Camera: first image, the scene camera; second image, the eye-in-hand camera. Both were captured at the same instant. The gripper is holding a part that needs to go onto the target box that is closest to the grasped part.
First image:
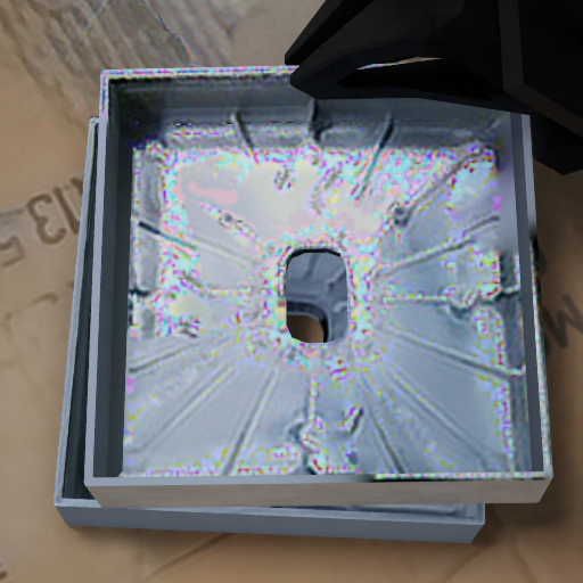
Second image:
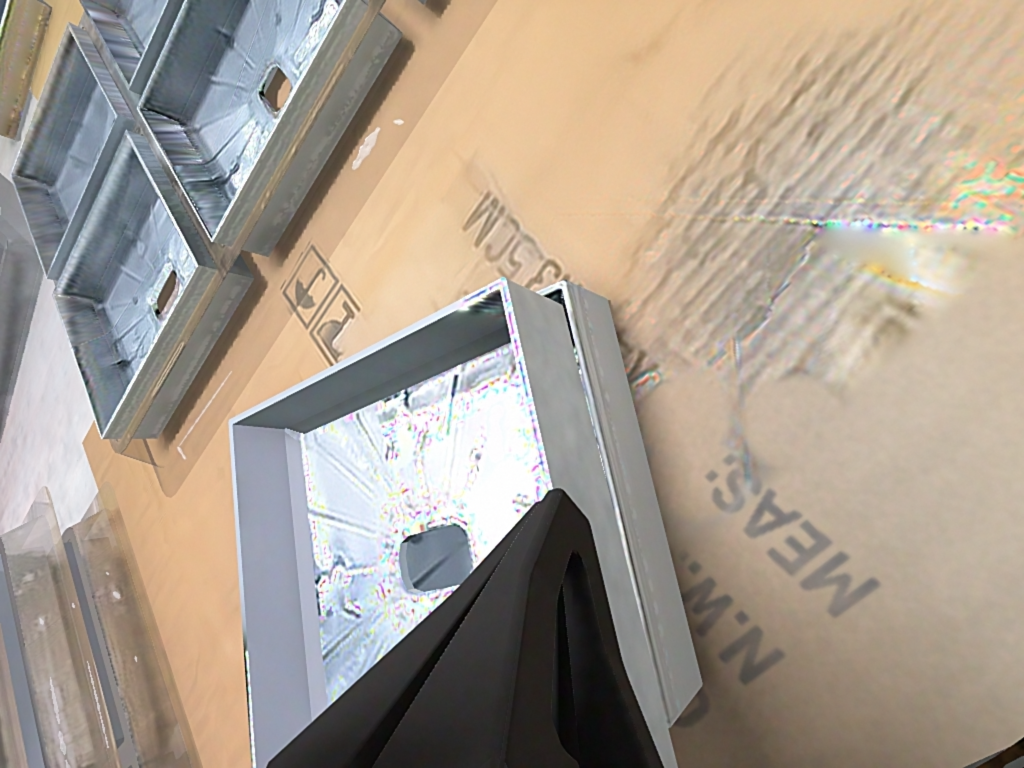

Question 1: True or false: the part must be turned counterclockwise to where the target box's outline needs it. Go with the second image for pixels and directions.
False
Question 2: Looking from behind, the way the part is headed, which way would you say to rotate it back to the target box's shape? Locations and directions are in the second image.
Clockwise.
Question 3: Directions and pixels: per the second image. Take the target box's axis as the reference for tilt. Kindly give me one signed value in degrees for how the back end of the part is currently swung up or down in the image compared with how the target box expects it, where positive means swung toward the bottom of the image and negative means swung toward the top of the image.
-3.8°
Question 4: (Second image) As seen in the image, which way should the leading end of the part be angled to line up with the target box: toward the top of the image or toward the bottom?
top
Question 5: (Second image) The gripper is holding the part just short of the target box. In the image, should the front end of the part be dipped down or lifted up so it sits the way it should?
up
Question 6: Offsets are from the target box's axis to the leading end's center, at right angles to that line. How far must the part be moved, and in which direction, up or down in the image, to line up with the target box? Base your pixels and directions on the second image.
12 mm up
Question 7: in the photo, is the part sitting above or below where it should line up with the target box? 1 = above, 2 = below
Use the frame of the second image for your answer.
2
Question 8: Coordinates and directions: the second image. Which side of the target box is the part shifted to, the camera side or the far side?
The camera side, 1 mm.
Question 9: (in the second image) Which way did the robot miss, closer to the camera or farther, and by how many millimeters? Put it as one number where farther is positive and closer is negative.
-1 mm
